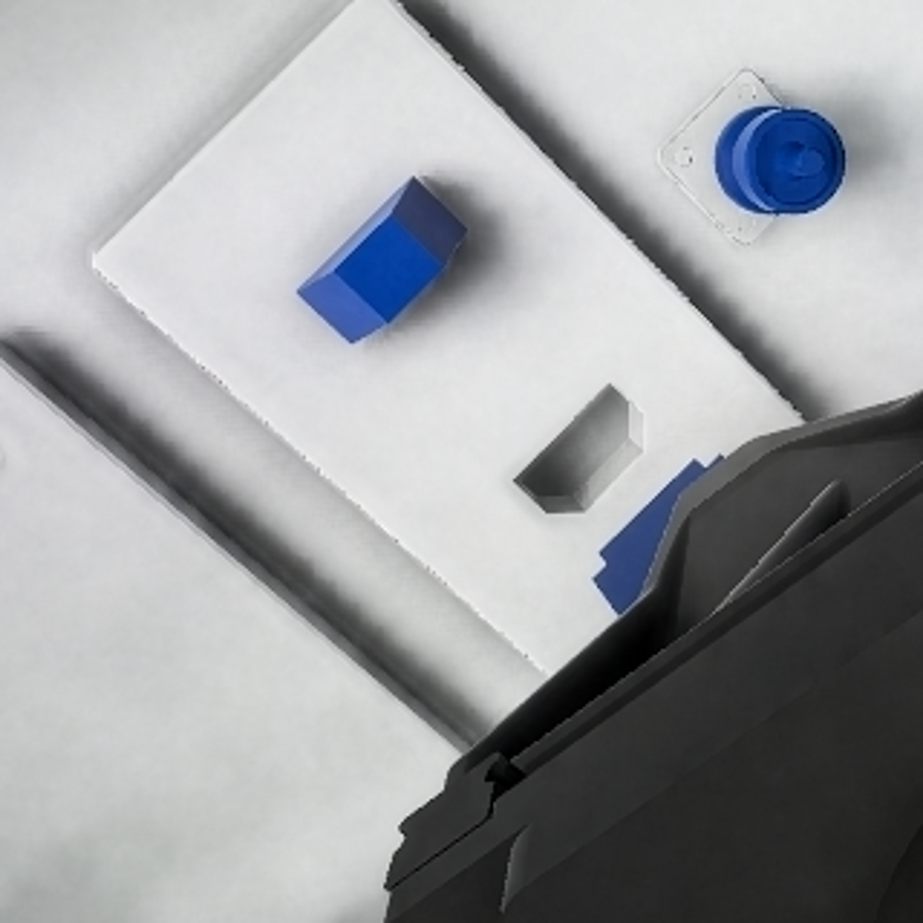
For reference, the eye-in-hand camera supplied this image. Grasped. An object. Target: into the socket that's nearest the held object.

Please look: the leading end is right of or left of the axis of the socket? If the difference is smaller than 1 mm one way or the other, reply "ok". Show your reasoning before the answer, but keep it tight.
Leading end at [667, 526], socket at [588, 456]
Gap along the axis ≈ 23.1 mm
Pushed straight in, it lands at [632, 490]
Its miss has a component of 42.5 px right
Scale that way ≈ 7.35 px/mm
Offset = 42.5 / 7.35 = 5.8 mm
Answer: right
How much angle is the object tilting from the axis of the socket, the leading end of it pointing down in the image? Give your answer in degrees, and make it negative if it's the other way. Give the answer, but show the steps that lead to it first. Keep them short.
Leading end at [667, 526]
10 mm back along its center line: [688, 549]
If it were straight, that would be at [685, 544]
The difference has a component of 5.0 px down in the image
At about 8.25 px/mm, that's 5.0 / 8.25 = 0.6 mm
Its tail end leans asin(0.6 / 10) = 3° that way, so its leading end points up in the image
Answer: -3
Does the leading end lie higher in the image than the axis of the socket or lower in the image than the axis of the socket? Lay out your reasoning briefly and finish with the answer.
Leading end at [667, 526], socket at [588, 456]
Gap along the axis ≈ 23.1 mm
Pushed straight in, it lands at [632, 490]
Its miss has a component of 36.7 px down in the image
Scale that way ≈ 7.28 px/mm
Offset = 36.7 / 7.28 = 5.0 mm
Answer: lower
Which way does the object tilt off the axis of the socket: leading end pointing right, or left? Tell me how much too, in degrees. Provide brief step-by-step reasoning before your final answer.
Leading end at [667, 526]
10 mm back along its center line: [688, 549]
If it were straight, that would be at [685, 544]
The difference has a component of 3.7 px right
At about 8.3 px/mm, that's 3.7 / 8.3 = 0.4 mm
Its tail end leans asin(0.4 / 10) = 2° that way, so its leading end points left
Answer: left, 2 degrees
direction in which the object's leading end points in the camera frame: [-0.32, -0.23, 0.92]
